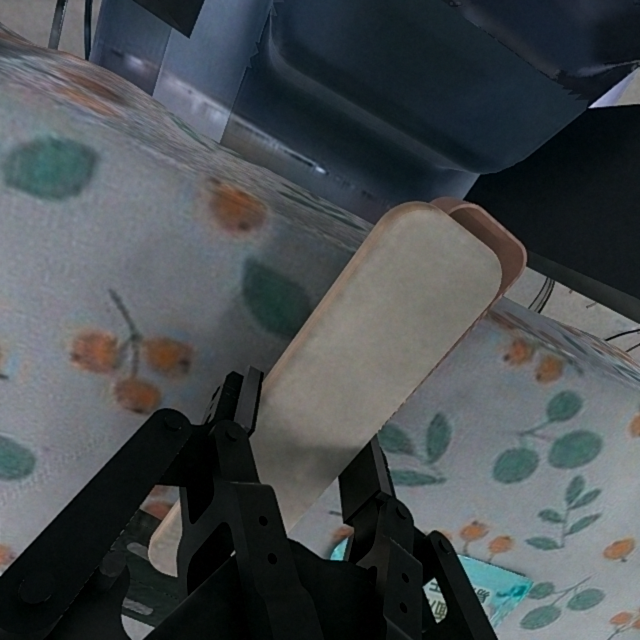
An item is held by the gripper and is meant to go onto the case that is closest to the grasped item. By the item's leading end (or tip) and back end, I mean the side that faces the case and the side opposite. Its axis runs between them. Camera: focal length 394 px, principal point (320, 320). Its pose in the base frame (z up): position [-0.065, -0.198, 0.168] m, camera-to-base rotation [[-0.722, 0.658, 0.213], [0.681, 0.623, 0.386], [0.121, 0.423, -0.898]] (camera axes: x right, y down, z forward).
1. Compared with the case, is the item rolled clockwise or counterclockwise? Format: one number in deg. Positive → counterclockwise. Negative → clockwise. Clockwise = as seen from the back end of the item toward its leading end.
1
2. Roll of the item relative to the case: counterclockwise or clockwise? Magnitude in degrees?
1° counterclockwise
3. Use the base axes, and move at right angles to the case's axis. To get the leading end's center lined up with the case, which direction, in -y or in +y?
+y
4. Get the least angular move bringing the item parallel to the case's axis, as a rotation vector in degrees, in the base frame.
[0, 0, 0]
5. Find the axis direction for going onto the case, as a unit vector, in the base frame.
[0.00, 0.00, -1.00]
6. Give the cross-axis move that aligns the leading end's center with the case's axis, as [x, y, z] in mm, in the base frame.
[-17.8, 14.7, 0.0]
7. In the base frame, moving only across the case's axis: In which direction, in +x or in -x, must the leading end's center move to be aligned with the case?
-x
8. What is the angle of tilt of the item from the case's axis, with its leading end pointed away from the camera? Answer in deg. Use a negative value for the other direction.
0
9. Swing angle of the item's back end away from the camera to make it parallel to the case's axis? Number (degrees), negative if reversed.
0
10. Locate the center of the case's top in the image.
(350, 401)
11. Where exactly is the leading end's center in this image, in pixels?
(302, 427)
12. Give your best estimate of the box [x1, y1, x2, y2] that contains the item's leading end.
[139, 182, 511, 581]
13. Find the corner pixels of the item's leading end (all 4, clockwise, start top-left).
(405, 182), (511, 265), (237, 581), (139, 552)
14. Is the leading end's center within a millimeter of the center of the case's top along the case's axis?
no
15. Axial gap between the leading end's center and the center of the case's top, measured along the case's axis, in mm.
12.4 mm
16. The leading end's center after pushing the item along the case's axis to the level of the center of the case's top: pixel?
(300, 408)
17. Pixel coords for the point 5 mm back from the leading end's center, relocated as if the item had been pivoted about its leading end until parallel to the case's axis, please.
(303, 435)
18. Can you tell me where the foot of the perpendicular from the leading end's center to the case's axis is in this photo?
(356, 419)
